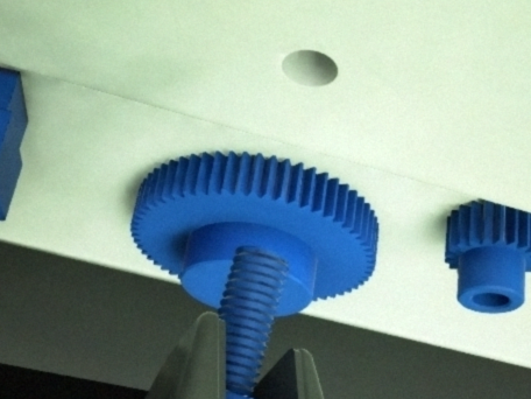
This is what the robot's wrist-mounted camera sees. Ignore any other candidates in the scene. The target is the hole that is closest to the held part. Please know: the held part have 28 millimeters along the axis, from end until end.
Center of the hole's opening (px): [309, 69]
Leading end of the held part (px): [263, 256]
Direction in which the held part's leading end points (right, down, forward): [0.26, -0.93, 0.27]
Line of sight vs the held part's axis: 73°
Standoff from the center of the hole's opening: 35.7 mm
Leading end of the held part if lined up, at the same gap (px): [279, 268]
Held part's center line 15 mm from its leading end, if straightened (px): [246, 357]
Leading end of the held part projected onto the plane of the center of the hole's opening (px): [295, 55]

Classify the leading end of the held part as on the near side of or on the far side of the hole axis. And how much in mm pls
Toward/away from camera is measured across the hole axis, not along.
Near side, 3.0 mm

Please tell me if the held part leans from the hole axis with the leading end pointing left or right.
Right

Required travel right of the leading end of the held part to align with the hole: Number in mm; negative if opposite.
2.5

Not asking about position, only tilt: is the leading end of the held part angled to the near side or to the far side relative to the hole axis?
Near side

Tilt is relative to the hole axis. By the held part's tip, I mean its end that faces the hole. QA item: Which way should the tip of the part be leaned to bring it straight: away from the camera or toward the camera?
The tip should be leaned 8° away from the camera.
